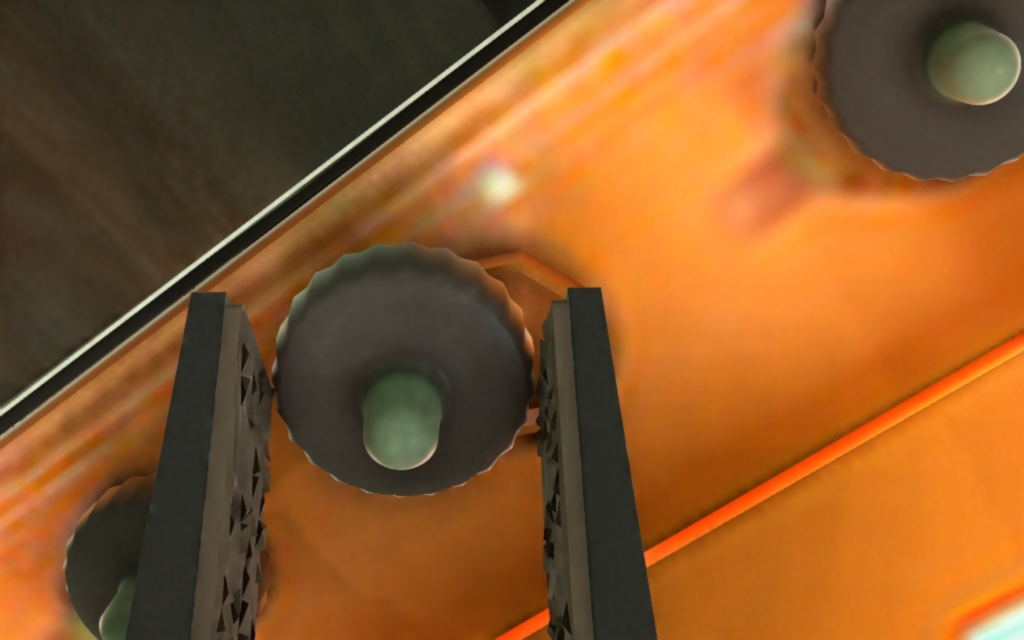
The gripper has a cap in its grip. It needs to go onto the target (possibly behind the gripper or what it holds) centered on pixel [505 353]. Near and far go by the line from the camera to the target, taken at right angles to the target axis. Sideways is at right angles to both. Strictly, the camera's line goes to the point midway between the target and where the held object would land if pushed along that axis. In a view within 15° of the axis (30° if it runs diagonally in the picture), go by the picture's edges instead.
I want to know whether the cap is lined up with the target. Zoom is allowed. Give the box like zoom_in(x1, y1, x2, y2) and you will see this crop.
zoom_in(150, 60, 670, 580)
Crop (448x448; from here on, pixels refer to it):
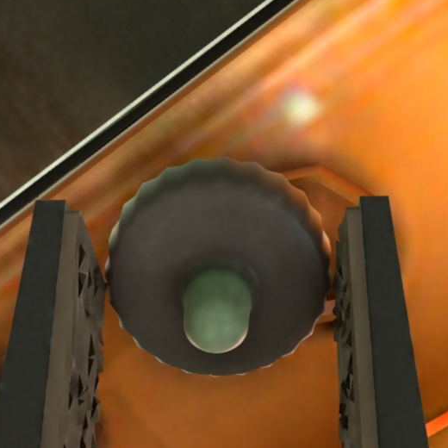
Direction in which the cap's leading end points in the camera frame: [-0.06, -0.41, 0.91]
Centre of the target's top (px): (306, 253)
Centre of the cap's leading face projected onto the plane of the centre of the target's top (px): (240, 219)
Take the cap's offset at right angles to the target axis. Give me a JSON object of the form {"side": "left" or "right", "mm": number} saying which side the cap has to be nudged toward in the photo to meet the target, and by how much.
{"side": "right", "mm": 13}
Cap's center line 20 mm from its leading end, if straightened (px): (194, 307)
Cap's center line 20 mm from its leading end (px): (216, 318)
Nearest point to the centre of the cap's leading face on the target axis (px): (294, 294)
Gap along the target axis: 19 mm
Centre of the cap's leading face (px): (220, 257)
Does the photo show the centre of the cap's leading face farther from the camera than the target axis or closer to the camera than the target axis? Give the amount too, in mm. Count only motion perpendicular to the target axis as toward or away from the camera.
Closer, 1 mm
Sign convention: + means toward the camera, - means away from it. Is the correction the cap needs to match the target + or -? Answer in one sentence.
The correction is -.
